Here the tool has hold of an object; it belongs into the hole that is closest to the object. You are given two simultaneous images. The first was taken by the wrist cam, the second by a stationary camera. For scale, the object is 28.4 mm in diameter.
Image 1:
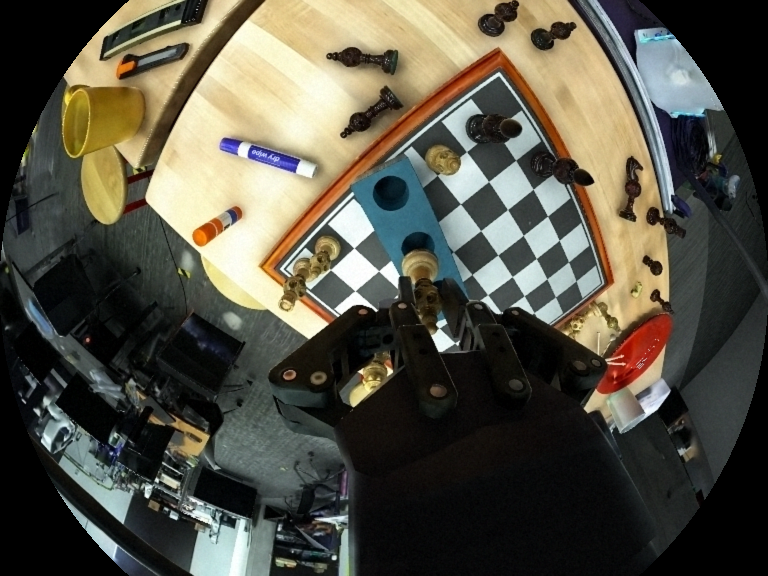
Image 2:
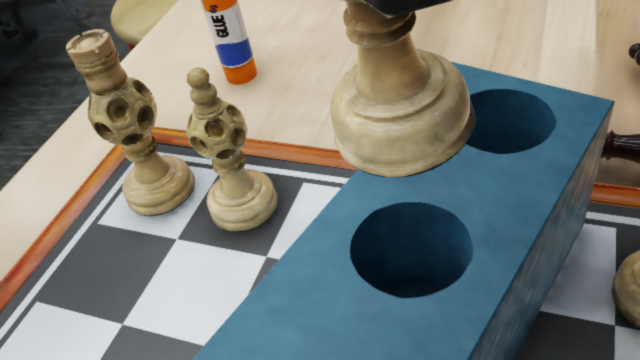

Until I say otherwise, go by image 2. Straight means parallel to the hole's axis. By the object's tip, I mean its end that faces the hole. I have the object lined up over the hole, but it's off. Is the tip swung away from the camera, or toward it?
Away from the camera.
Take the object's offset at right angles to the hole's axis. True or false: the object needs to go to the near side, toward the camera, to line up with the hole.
True
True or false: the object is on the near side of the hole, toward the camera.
False
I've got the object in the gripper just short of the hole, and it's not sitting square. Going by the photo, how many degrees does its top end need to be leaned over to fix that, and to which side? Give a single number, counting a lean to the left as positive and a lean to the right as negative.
-6°
